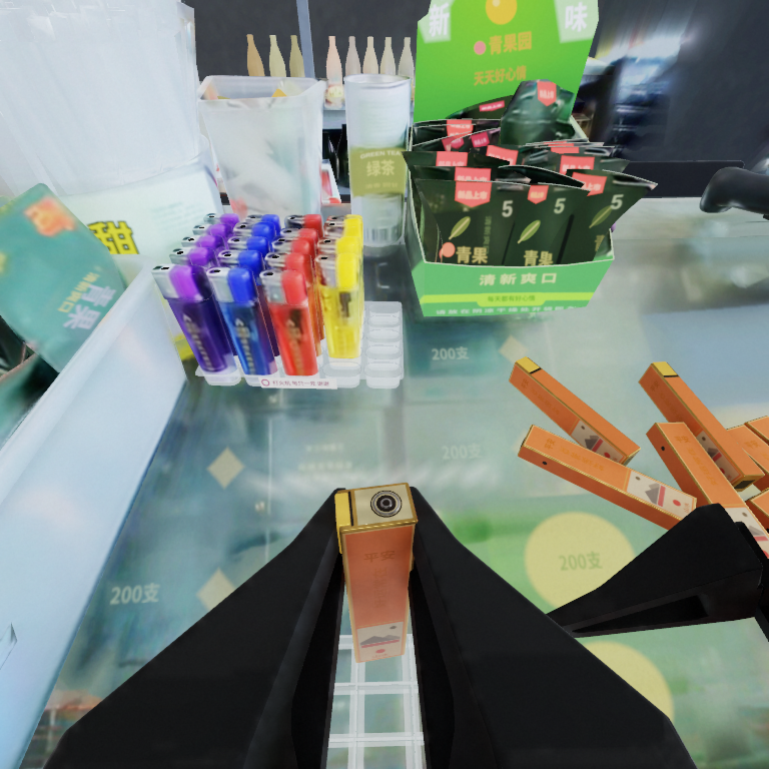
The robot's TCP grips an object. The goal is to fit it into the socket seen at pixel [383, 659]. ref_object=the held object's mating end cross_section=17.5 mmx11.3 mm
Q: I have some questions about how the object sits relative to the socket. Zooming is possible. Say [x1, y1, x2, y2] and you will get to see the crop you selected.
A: [320, 530, 490, 700]
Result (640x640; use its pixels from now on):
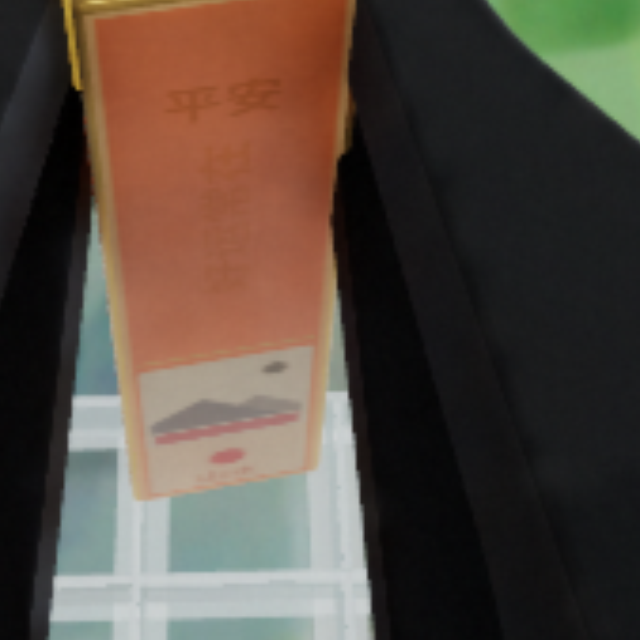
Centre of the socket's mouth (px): [239, 486]
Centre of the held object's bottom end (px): [219, 420]
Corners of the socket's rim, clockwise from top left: [144, 409], [330, 401], [341, 568], [142, 576]
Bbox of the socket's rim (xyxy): [142, 401, 341, 576]
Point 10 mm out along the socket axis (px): [241, 466]
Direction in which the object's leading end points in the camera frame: [0.00, 0.79, 0.61]
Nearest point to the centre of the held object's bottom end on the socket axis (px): [240, 479]
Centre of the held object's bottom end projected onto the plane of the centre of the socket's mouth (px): [219, 427]
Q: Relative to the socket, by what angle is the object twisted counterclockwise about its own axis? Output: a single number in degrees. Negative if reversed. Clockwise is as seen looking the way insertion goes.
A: 7
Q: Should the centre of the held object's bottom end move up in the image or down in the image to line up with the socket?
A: Down
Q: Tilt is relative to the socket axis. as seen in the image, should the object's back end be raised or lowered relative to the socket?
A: it should be lowered.
